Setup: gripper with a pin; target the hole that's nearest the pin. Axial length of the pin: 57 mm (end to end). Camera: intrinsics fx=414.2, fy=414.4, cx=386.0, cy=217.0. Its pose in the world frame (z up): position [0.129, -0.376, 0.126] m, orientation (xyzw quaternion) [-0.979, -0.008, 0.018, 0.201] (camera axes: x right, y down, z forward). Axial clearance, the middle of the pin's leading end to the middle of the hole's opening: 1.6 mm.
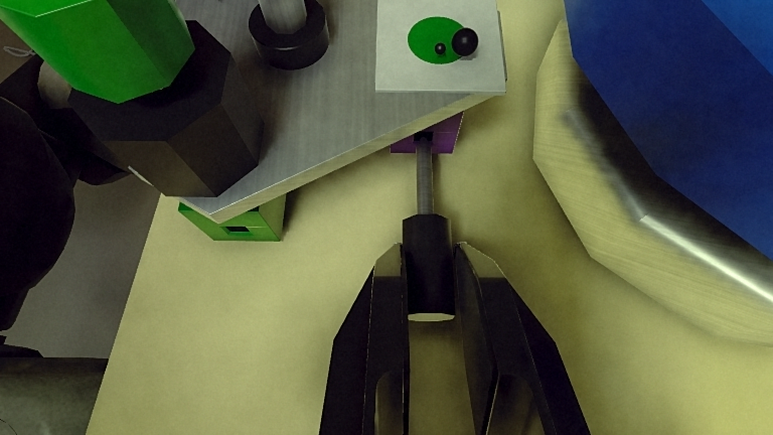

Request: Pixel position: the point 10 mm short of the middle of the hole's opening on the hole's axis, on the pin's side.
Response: (423, 164)

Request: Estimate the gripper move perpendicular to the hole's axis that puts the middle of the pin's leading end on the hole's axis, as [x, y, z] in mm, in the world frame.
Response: [0.2, 0.0, -2.0]

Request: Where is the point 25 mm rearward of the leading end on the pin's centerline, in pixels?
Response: (425, 209)

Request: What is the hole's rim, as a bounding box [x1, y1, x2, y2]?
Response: [413, 132, 433, 142]

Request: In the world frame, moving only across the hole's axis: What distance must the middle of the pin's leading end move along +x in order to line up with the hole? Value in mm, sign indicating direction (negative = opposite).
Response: 0.2

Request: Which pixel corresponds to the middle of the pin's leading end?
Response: (423, 138)

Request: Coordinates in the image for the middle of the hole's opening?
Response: (423, 137)

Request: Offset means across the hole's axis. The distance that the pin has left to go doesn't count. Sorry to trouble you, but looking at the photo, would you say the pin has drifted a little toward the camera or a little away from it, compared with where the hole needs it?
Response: toward

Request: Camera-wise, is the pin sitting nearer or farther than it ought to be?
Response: nearer

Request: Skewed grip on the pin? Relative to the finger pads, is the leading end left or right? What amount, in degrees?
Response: 0°

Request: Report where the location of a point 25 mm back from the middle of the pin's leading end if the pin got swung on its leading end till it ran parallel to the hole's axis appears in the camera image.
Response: (424, 209)

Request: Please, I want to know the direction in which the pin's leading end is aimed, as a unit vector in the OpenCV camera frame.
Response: [0.01, -0.93, 0.38]

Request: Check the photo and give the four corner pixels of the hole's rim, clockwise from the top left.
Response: (414, 132), (433, 132), (432, 142), (413, 142)

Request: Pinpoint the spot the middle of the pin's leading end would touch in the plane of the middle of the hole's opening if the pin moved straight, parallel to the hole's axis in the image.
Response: (423, 134)

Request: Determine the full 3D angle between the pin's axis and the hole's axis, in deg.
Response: 1
